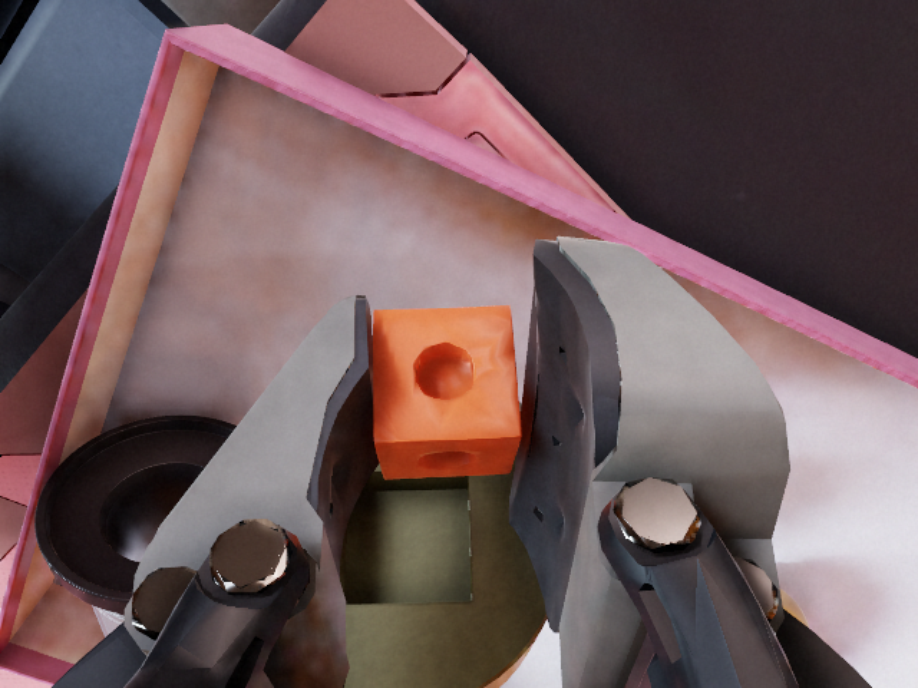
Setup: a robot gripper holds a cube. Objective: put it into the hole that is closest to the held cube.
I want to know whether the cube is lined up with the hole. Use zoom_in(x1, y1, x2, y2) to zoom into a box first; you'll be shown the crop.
zoom_in(230, 268, 650, 688)
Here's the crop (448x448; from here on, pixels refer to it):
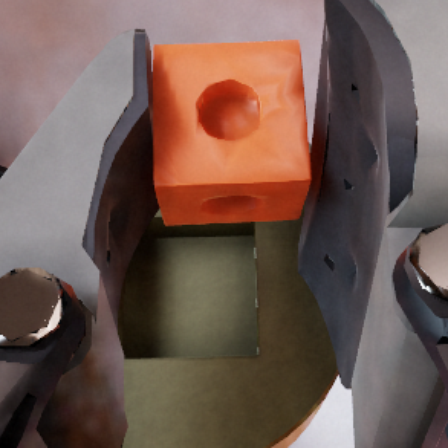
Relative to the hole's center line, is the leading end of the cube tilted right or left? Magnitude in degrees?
0.7° left
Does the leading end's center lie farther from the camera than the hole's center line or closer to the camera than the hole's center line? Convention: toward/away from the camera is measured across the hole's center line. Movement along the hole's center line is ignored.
Farther
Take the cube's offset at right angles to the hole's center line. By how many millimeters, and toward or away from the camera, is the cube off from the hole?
12.0 mm away from the camera.
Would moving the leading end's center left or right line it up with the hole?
Left
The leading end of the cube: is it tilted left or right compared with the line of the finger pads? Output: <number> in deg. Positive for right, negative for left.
-1.9
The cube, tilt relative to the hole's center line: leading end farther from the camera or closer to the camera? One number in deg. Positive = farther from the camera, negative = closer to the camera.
4.5
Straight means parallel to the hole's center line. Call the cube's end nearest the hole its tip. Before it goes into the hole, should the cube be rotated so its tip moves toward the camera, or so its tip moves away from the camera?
It should be rotated so its tip moves toward the camera.
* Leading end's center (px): (229,158)
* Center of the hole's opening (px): (185,284)
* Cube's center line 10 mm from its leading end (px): (229,135)
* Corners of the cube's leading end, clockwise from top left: (162,100), (290,95), (299,220), (164,226)
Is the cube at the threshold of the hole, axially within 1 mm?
No
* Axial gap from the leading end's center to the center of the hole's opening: 21.6 mm
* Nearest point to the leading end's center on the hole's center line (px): (176,244)
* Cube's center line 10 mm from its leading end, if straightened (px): (227,130)
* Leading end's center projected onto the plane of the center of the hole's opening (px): (231,207)
